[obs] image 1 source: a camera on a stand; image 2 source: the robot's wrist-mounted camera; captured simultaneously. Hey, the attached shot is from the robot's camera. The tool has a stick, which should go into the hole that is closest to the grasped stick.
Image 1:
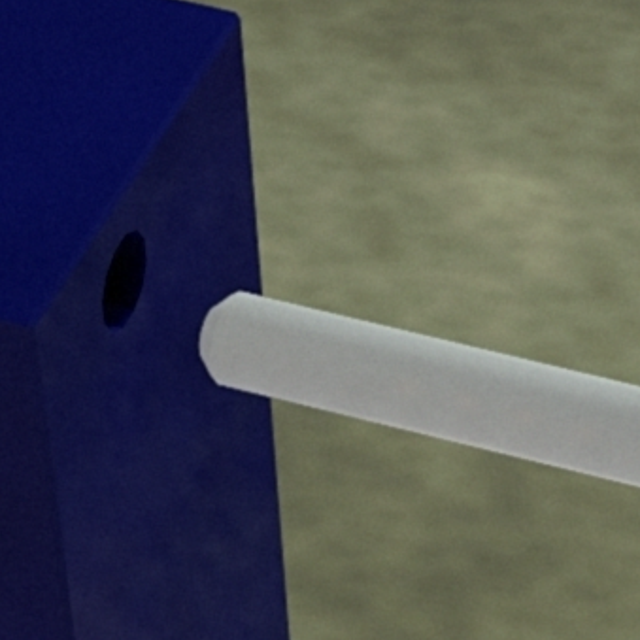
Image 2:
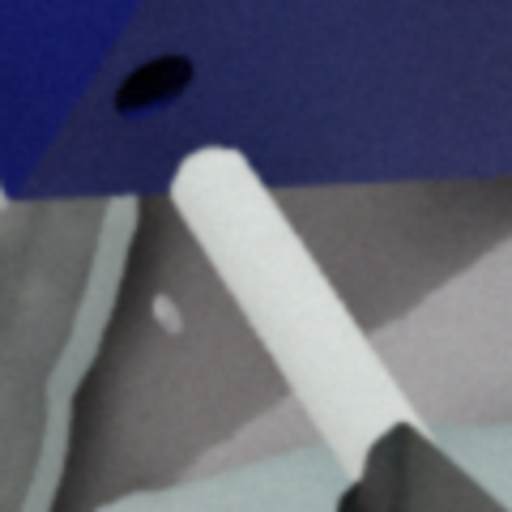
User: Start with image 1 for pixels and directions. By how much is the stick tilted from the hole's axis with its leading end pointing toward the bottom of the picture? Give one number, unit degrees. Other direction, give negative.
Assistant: 0
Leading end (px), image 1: (210, 333)
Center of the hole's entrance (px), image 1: (124, 281)
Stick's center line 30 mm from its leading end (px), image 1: (591, 425)
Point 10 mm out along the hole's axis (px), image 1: (248, 311)
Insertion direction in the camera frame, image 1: [-0.94, -0.24, 0.25]
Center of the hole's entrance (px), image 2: (153, 87)
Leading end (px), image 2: (198, 164)
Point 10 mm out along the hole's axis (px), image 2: (210, 171)
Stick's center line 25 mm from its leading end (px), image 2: (349, 394)
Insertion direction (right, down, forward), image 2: [-0.52, -0.71, 0.47]
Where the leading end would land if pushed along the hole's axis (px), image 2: (156, 101)
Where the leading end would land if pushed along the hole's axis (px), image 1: (116, 310)
